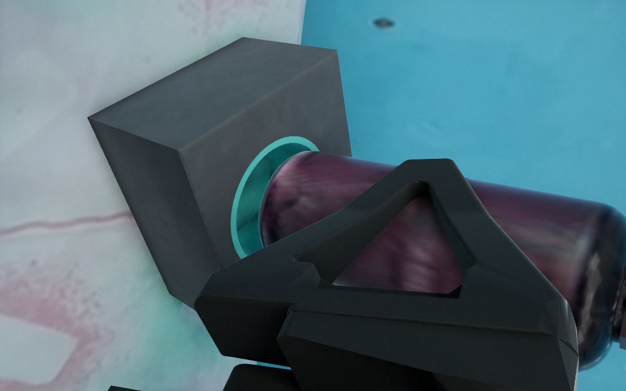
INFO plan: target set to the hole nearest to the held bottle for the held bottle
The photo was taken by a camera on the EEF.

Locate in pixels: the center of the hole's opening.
(283, 204)
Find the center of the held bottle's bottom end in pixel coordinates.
(295, 208)
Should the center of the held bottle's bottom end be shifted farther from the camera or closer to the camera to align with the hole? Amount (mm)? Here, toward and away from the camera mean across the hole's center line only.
closer, 3.1 mm
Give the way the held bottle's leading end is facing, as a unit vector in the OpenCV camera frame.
[-0.78, -0.19, 0.59]
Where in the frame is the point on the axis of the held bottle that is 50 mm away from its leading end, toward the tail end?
(419, 242)
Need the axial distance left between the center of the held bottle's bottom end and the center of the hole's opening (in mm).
3.4 mm
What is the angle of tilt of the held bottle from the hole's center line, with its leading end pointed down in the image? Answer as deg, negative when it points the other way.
+4.7
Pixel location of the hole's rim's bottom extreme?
(260, 263)
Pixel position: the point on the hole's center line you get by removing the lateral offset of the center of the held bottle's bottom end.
(290, 207)
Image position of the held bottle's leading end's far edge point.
(325, 220)
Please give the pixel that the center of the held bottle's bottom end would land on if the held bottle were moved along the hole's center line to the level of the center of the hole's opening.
(288, 206)
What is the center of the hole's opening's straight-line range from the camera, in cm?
18.9 cm
